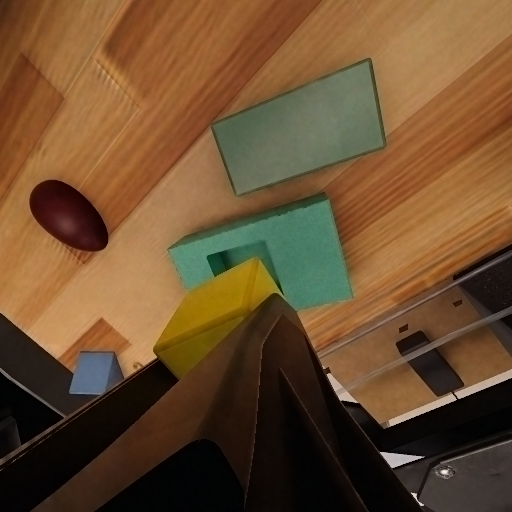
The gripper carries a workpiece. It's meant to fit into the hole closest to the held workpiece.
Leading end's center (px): (244, 306)
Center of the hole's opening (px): (245, 277)
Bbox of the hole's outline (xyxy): [205, 238, 285, 310]
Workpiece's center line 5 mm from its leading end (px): (242, 315)
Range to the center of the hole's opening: 13.5 cm
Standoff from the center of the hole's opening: 40 mm
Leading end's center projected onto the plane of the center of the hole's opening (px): (260, 262)
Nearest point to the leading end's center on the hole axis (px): (225, 324)
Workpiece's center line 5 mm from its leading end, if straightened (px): (242, 314)
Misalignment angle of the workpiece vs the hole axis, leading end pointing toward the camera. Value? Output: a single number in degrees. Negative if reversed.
2.1
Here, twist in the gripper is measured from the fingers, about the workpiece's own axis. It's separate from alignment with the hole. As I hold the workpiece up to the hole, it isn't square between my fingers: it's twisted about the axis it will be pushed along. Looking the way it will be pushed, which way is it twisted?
Clockwise
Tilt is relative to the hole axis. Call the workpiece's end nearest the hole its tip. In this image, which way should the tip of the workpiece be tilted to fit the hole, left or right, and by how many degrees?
Right, 3.7 degrees
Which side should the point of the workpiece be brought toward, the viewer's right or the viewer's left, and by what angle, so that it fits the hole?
The viewer's right, 3.7°
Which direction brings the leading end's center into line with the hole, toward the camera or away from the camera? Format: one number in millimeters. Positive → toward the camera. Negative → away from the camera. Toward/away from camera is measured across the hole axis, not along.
-10
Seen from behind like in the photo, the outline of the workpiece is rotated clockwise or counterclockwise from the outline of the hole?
counterclockwise
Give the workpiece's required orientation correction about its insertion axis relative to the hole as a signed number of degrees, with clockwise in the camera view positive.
11.6°
